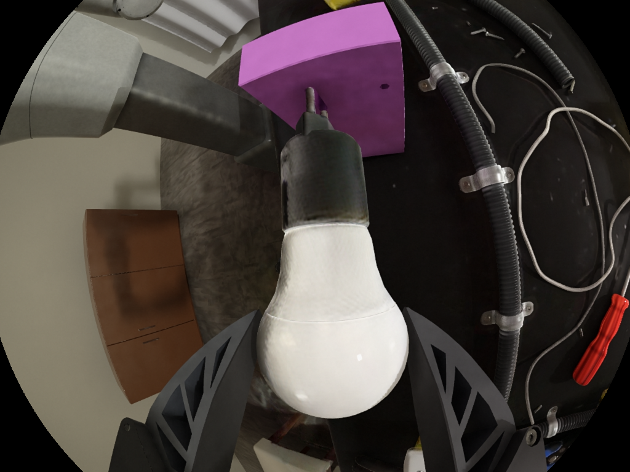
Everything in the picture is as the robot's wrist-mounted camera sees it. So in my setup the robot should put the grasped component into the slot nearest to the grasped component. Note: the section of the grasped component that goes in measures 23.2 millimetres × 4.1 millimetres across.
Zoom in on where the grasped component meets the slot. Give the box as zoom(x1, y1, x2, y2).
zoom(200, 40, 430, 270)
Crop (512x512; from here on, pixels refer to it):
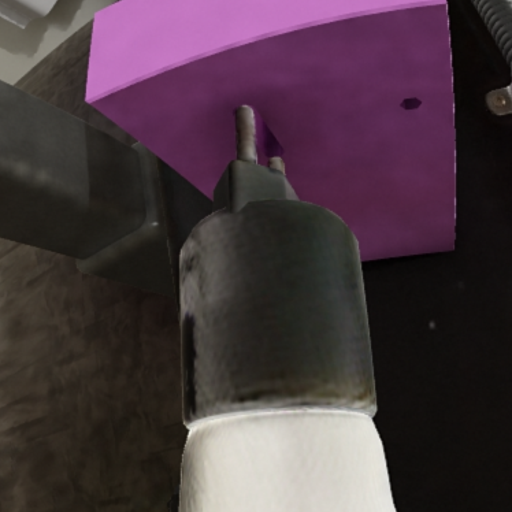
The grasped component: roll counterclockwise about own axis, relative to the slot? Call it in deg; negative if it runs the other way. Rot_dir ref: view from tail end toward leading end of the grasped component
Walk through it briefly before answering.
Across its leading end, its midline runs from [251, 139] to [268, 134]
Matched to the slot, that would run from [252, 139] to [268, 134]
So it's rolled about 0°
Answer: 0
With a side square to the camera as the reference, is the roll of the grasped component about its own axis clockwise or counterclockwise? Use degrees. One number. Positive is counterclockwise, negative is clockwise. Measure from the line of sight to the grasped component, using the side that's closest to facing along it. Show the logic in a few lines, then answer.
Across its leading end, its midline runs from [251, 139] to [268, 134]
Square to the camera, that would run from [251, 137] to [269, 136]
So it's rolled about 18° counterclockwise
Answer: 18
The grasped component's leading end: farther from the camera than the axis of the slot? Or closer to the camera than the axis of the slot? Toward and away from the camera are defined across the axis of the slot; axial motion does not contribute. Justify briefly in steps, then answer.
Leading end at [260, 136], slot at [260, 133]
Gap along the axis ≈ 2.7 mm
Pushed straight in, it lands at [259, 126]
Its miss has a component of 6.7 px closer to the camera
Scale that way ≈ 2.41 px/mm
Offset = 6.7 / 2.41 = 2.8 mm
Answer: closer
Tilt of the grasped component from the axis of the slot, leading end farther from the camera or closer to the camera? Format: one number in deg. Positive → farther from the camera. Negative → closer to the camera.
8
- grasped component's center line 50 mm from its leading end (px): [277, 354]
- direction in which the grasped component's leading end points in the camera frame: [-0.06, -0.99, 0.13]
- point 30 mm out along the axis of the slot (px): [271, 254]
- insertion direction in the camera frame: [-0.07, -1.00, -0.01]
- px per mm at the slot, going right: 4.5
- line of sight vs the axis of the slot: 56°
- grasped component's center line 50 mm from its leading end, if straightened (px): [279, 361]
